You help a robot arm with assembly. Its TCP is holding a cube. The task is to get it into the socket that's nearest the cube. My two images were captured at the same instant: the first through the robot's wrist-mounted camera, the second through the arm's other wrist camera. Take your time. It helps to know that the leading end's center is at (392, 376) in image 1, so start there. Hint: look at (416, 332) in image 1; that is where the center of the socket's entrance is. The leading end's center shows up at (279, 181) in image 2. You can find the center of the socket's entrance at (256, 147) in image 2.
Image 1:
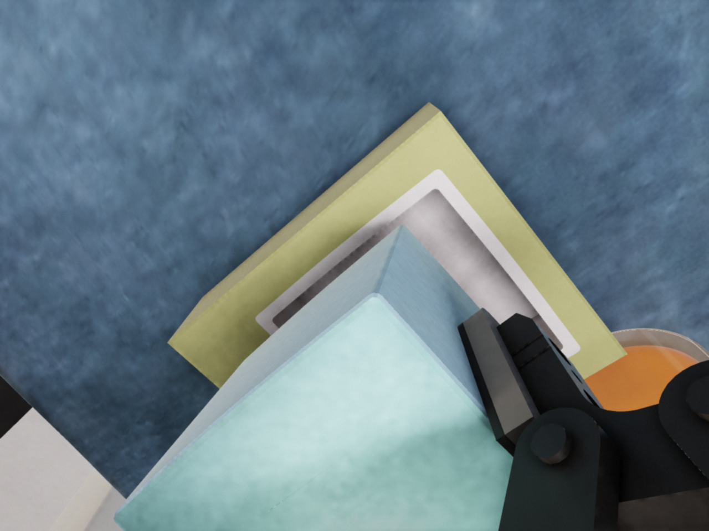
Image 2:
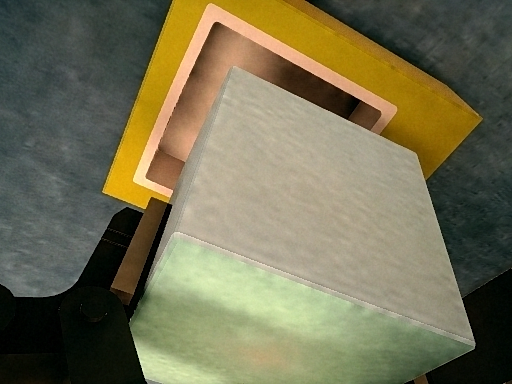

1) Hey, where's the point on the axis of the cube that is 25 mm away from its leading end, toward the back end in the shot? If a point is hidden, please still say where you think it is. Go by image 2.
(275, 229)

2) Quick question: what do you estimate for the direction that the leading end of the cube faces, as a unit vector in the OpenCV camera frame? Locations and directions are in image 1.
[0.15, -0.26, 0.96]

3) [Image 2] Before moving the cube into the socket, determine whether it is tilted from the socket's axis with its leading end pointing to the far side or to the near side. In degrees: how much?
8 degrees to the near side

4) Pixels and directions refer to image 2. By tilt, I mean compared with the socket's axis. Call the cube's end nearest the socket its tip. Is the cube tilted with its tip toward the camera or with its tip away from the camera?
It's tilted 8° with its tip toward the camera.

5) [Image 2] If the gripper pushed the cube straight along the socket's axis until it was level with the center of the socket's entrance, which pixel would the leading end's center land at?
(278, 159)

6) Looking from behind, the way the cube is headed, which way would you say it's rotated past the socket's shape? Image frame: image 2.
Counterclockwise.

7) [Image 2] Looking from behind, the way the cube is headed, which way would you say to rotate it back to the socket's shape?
Clockwise.

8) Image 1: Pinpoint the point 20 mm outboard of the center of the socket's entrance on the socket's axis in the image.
(421, 365)

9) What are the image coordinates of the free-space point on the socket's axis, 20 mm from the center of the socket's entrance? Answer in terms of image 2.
(255, 173)

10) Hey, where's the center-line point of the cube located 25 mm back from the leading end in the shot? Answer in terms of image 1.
(386, 420)

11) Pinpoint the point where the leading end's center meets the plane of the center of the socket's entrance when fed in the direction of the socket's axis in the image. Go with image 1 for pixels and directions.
(391, 347)

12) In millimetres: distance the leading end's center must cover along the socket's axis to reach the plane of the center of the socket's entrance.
17.0 mm

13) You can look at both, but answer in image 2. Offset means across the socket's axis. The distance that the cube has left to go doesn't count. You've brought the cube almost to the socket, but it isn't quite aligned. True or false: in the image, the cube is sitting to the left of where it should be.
False

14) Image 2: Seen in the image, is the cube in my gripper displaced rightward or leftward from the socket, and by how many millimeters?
Rightward, 8.8 mm

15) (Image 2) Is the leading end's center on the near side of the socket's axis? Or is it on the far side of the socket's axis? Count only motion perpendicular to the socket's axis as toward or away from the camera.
far side

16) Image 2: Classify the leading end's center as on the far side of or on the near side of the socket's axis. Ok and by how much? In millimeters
5.8 mm to the far side

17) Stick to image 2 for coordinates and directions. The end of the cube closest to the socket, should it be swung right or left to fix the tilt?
It should be swung left.

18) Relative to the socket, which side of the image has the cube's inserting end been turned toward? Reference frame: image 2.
Right

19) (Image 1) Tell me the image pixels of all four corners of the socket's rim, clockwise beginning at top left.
(268, 318), (436, 185), (566, 346), (401, 447)

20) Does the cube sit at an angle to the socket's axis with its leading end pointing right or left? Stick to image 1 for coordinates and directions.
right

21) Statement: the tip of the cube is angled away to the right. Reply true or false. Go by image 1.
true
